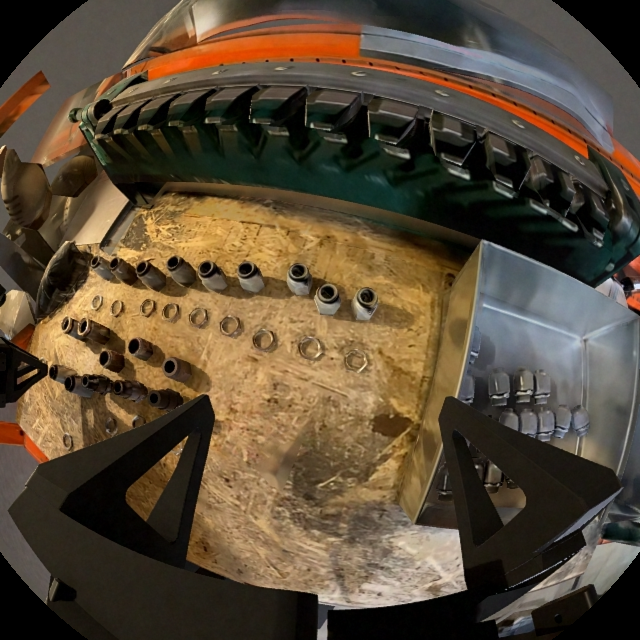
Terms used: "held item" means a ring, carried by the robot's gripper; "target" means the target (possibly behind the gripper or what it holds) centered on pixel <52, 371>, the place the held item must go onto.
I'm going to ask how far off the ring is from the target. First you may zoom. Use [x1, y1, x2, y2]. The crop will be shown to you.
[10, 310, 110, 410]
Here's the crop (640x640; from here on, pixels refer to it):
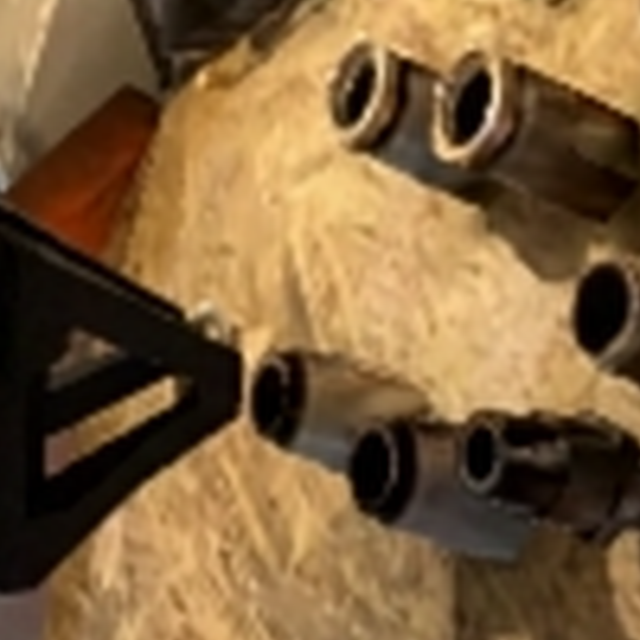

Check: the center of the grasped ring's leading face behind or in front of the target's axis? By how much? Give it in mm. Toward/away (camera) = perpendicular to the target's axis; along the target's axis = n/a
Hard to tell from this view: somewhere between 3.0 mm in front and 10.0 mm behind. A closer look or another angle would help.

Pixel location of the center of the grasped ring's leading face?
[212, 368]

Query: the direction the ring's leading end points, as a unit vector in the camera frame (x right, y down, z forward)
[-0.01, 0.33, 0.95]

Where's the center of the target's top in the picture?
[269, 393]

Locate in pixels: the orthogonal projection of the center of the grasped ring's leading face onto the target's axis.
[210, 376]

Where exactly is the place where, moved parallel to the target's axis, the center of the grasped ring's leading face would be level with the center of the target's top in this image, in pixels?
[271, 386]

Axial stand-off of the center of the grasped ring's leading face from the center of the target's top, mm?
18.7 mm

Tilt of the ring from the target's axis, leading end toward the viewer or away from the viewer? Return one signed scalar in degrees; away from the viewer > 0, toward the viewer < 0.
2
